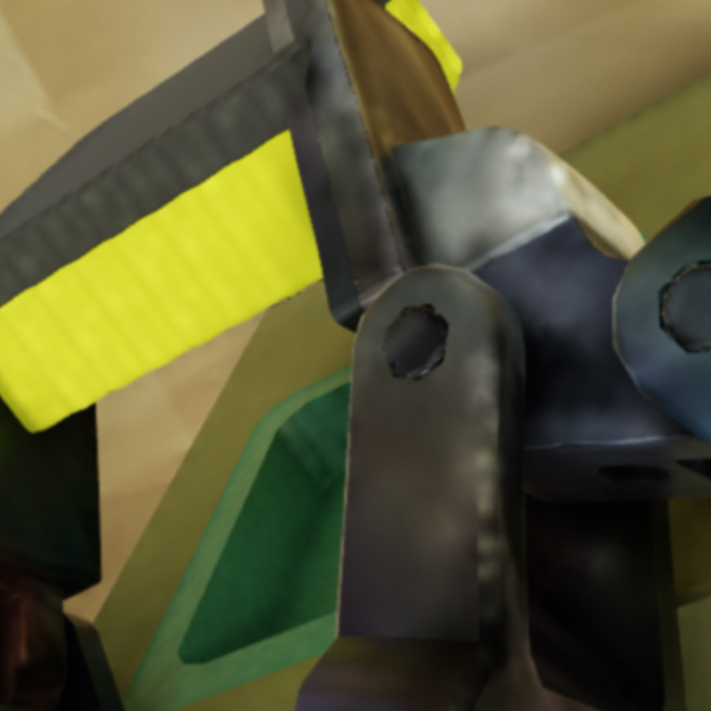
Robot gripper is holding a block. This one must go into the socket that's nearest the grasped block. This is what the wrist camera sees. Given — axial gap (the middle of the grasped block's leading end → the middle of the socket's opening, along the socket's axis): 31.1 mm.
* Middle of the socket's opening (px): (404, 448)
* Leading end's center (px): (260, 238)
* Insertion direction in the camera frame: [0.58, 0.81, 0.07]
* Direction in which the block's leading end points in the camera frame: [0.58, 0.81, 0.09]
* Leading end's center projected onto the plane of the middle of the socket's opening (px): (413, 453)
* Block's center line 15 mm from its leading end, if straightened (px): (184, 132)
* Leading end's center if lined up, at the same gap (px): (254, 237)
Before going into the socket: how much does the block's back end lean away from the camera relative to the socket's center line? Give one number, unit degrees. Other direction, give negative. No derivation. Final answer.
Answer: -1
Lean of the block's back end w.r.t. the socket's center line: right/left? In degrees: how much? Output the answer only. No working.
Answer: Left, 1°
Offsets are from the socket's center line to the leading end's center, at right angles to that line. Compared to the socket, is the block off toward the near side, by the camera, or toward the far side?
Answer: Toward the near side, 2.7 mm.
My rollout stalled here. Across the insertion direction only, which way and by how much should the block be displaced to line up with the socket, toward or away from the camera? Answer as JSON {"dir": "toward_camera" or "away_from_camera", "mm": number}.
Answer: {"dir": "away_from_camera", "mm": 2.7}
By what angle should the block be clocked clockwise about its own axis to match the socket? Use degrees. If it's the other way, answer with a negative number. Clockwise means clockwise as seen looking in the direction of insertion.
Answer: 0
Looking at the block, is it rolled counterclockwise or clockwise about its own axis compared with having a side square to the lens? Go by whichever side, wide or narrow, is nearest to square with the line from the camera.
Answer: Clockwise
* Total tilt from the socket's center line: 1°
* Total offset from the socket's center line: 2.7 mm
